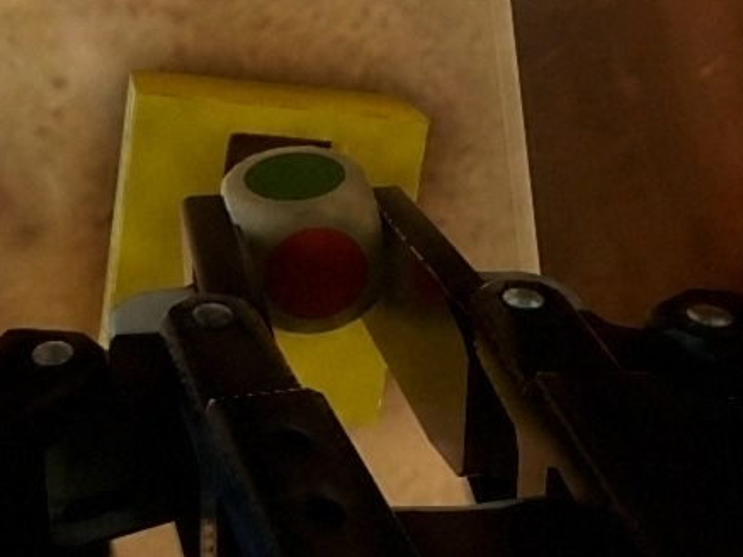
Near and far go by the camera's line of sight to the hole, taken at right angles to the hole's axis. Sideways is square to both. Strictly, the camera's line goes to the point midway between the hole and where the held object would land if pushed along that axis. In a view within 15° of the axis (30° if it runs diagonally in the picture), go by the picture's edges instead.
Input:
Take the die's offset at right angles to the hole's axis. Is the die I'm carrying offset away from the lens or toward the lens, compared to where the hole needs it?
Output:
It's offset toward the lens.
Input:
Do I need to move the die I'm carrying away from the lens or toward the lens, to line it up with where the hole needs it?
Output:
I need to move it away from the lens.
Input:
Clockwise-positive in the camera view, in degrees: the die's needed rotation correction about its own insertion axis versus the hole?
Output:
14.8°
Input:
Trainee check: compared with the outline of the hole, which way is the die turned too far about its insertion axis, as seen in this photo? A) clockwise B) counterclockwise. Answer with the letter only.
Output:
B
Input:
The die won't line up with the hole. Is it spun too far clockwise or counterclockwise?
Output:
It's spun 14.8° too far counterclockwise.
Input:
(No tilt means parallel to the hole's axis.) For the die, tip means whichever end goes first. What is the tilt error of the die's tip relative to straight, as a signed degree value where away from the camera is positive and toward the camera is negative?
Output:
-7.2°
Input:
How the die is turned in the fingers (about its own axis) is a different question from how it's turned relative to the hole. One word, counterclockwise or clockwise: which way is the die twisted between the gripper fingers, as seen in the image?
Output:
counterclockwise
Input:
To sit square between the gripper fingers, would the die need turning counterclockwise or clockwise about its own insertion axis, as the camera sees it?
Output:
Clockwise
